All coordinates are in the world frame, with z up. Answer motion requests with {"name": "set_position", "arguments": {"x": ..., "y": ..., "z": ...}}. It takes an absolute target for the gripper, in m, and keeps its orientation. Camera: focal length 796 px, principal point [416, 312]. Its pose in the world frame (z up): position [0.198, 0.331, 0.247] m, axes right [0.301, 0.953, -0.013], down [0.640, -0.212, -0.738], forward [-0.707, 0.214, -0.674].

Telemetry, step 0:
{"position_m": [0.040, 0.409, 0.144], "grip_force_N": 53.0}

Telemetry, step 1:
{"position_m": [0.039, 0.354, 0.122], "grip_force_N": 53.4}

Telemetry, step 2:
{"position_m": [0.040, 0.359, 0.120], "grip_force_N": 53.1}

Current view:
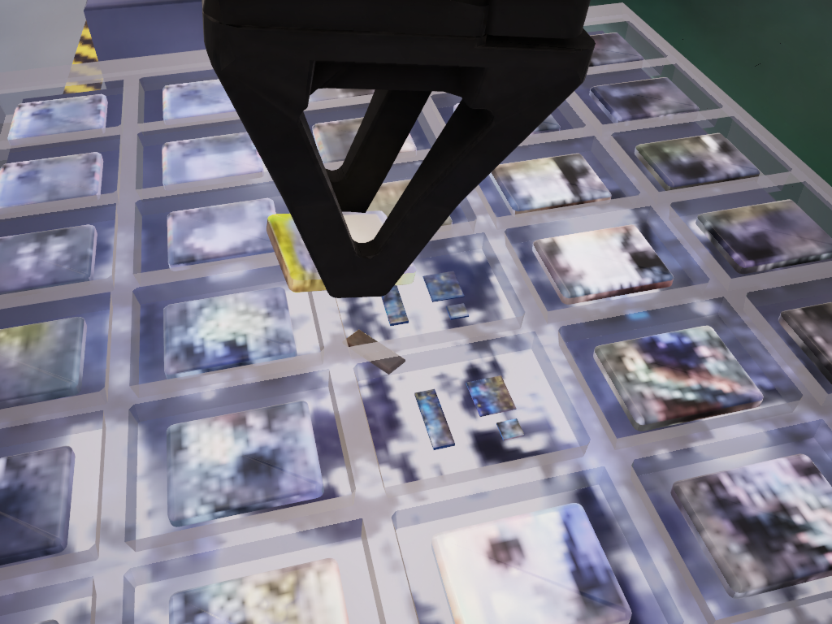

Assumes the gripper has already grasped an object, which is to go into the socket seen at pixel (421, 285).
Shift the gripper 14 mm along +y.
{"name": "set_position", "arguments": {"x": 0.040, "y": 0.373, "z": 0.120}}
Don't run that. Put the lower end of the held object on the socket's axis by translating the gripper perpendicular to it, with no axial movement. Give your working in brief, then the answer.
Now at [0.040, 0.359, 0.120]
Move by [0.004, 0.021, 0.000]
x: 0.040 + 0.004 = 0.044
y: 0.359 + 0.021 = 0.380
z: 0.120 + 0.000 = 0.120
So: {"name": "set_position", "arguments": {"x": 0.044, "y": 0.380, "z": 0.120}}
